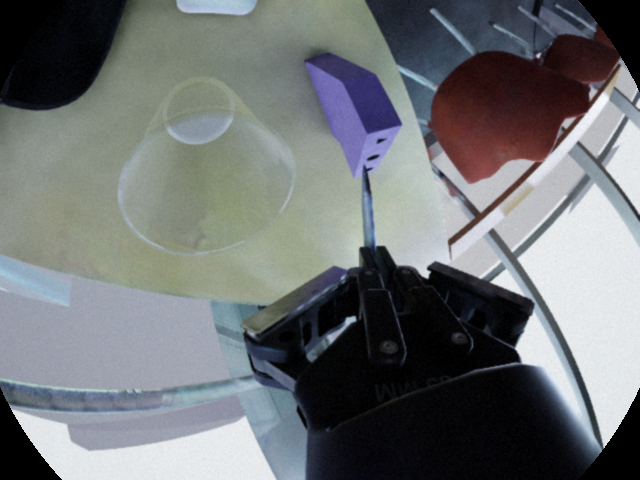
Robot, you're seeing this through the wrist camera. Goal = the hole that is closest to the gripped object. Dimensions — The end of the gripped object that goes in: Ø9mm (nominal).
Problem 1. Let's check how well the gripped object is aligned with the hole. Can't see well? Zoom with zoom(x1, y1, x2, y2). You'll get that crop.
zoom(310, 120, 410, 220)
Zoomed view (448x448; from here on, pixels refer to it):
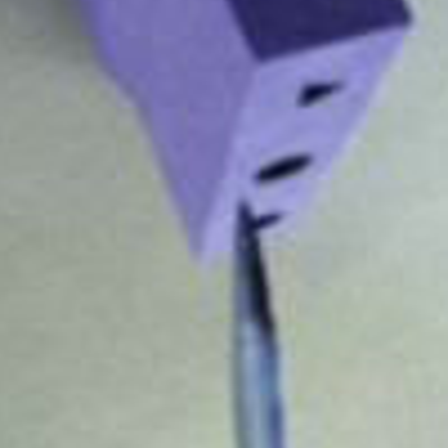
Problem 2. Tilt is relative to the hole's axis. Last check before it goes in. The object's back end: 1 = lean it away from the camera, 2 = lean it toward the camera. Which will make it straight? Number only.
1
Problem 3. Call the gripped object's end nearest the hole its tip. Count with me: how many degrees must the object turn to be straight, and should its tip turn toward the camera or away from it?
17 degrees, toward the camera.
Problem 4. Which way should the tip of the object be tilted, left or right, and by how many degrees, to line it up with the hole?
Left, 14 degrees
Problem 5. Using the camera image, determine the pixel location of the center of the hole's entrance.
(283, 168)
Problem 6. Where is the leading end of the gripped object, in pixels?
(242, 197)
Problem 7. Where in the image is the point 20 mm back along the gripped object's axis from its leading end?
(250, 297)
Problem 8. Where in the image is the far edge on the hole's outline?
(285, 176)
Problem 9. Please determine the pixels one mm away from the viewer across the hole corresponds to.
1.4
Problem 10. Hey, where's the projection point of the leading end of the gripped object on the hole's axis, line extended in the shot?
(289, 182)
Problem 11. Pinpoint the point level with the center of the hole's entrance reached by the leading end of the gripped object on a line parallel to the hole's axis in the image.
(236, 183)
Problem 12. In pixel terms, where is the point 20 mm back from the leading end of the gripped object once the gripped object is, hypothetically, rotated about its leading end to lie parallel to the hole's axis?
(282, 299)
